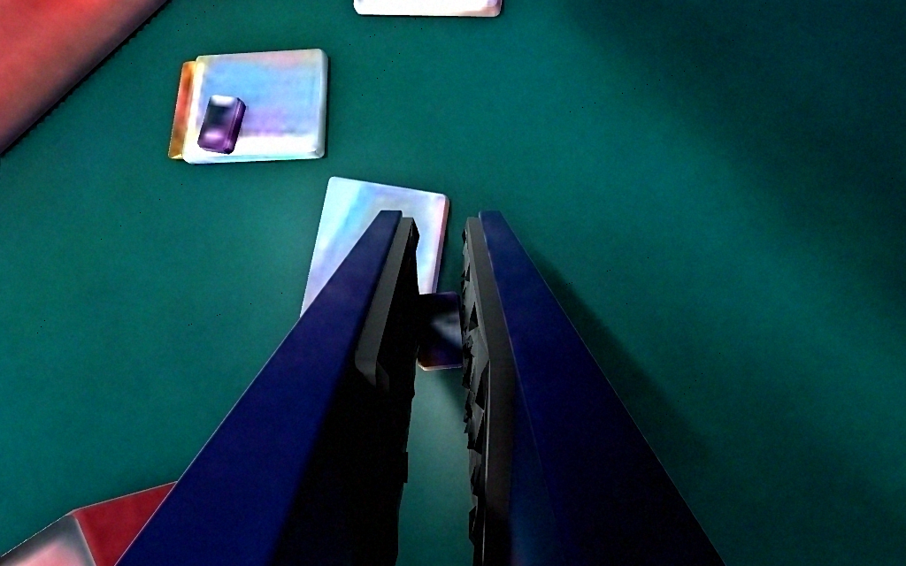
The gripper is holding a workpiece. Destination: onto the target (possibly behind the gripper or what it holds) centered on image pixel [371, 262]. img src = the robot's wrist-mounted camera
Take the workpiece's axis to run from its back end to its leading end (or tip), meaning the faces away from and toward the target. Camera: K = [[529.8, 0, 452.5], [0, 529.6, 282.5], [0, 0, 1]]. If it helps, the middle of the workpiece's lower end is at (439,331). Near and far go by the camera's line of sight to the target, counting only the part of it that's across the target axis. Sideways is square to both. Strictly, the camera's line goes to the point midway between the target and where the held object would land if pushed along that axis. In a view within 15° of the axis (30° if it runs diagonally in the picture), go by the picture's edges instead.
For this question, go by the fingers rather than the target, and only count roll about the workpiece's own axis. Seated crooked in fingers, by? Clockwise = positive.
-5.6°
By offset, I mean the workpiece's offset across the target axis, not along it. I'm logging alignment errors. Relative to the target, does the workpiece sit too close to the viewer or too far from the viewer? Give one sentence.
It sits too close to the viewer.
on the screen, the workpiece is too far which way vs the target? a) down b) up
a
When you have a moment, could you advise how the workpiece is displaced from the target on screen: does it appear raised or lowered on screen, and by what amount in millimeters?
Lowered, 5.2 mm
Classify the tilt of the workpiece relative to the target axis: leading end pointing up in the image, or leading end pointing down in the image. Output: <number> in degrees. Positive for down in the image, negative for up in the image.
6.6
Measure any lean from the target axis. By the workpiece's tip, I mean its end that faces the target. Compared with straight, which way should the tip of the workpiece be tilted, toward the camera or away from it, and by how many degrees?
Toward the camera, 8.1°
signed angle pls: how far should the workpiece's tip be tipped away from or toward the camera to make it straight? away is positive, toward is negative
-8.1°
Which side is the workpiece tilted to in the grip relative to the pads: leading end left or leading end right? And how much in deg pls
0.1° left
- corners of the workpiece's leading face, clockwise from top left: (413,297), (459,292), (466,366), (419,371)
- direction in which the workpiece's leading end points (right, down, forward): [-0.01, 0.20, 0.98]
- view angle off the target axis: 21.7°
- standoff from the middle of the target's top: 15.0 mm
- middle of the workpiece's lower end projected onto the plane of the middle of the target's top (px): (453,337)
